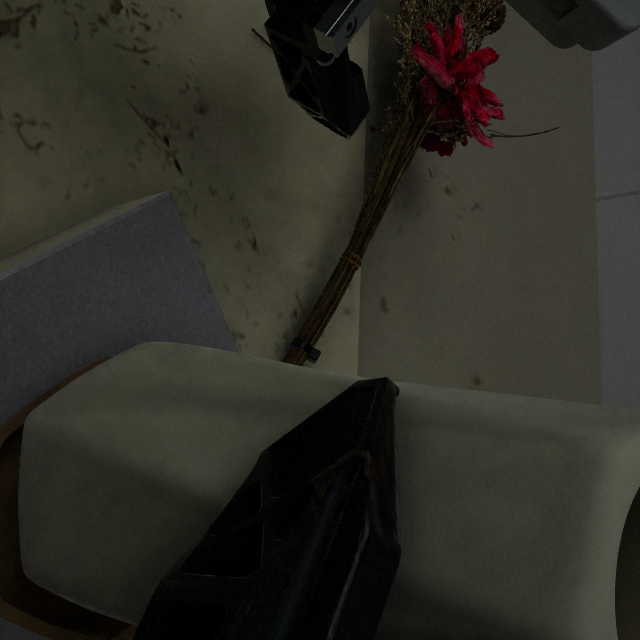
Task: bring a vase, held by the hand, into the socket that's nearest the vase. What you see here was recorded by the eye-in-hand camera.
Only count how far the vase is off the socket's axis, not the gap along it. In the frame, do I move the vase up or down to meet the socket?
down

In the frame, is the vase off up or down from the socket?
up

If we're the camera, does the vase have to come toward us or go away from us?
away from us

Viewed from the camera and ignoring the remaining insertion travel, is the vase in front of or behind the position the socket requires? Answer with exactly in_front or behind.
in_front

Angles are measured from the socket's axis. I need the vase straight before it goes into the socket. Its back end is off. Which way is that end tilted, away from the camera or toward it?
Toward the camera.

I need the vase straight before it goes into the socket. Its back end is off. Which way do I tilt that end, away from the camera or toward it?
Away from the camera.

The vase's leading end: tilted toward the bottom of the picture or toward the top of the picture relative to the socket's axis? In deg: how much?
up, 3°
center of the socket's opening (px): x=111, y=501
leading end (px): x=144, y=480
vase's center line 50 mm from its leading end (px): x=251, y=501
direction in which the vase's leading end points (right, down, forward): [-0.66, 0.07, 0.75]
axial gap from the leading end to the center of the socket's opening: 19 mm
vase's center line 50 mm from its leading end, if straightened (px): x=282, y=491
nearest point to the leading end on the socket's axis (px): x=154, y=506
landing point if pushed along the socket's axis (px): x=101, y=476
